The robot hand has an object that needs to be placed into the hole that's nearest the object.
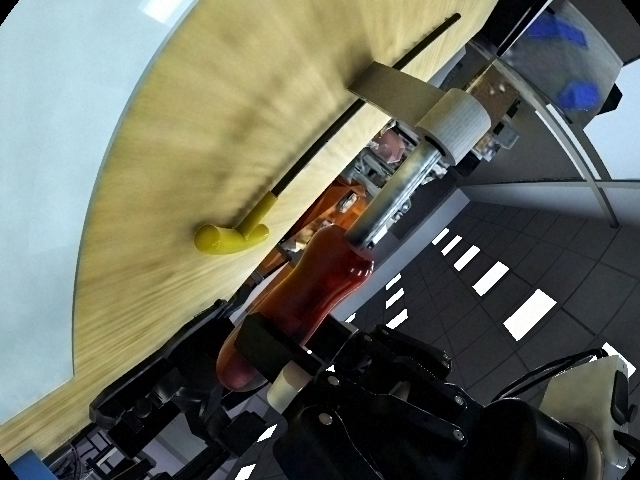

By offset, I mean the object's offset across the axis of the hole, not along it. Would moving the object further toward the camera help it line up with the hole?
Yes

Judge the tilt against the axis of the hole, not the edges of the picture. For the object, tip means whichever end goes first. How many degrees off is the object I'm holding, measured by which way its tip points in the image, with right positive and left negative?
-4°
